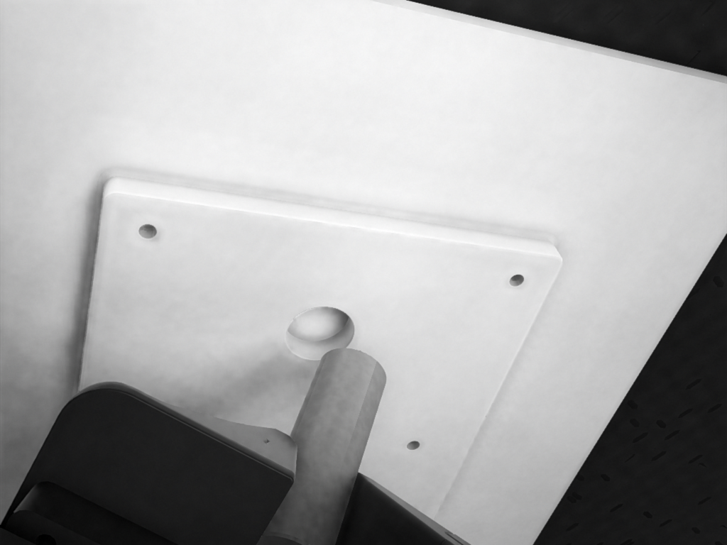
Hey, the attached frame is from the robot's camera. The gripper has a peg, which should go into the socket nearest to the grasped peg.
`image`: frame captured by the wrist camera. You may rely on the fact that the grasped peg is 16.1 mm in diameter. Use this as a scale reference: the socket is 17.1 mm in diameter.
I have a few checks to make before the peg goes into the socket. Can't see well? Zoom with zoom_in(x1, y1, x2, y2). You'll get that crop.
zoom_in(220, 105, 660, 545)
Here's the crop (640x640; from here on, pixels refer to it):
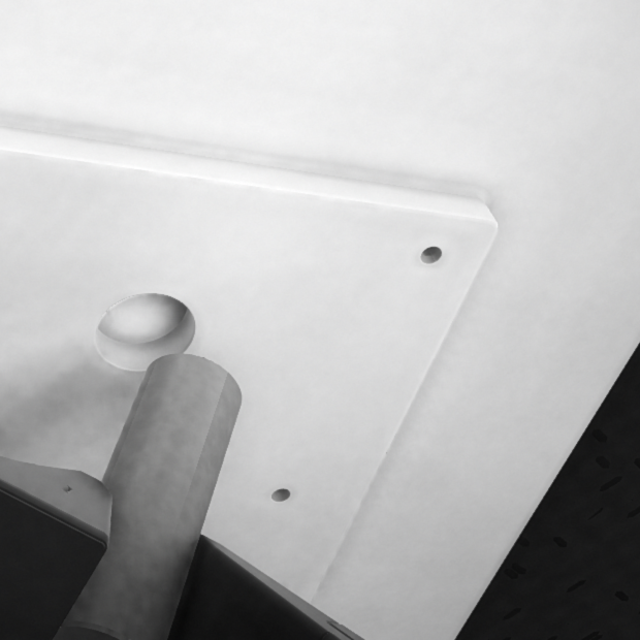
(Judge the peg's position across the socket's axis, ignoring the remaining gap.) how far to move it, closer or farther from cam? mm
farther, 1.9 mm
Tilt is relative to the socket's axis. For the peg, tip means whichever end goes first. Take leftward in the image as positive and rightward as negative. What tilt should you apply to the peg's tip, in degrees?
25.1°
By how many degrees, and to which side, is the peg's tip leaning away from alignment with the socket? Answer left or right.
25.1 degrees, right
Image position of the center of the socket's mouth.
[145, 333]
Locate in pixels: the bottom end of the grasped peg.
[193, 387]
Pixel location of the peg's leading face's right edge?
[242, 391]
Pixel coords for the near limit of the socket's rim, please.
[136, 295]
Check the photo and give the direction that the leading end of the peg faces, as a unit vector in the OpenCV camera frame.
[0.25, -0.64, 0.73]
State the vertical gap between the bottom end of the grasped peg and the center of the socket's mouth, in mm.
17.3
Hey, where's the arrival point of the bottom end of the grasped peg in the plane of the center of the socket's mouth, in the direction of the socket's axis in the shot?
[176, 317]
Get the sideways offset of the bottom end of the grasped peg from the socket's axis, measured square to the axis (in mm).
6.1
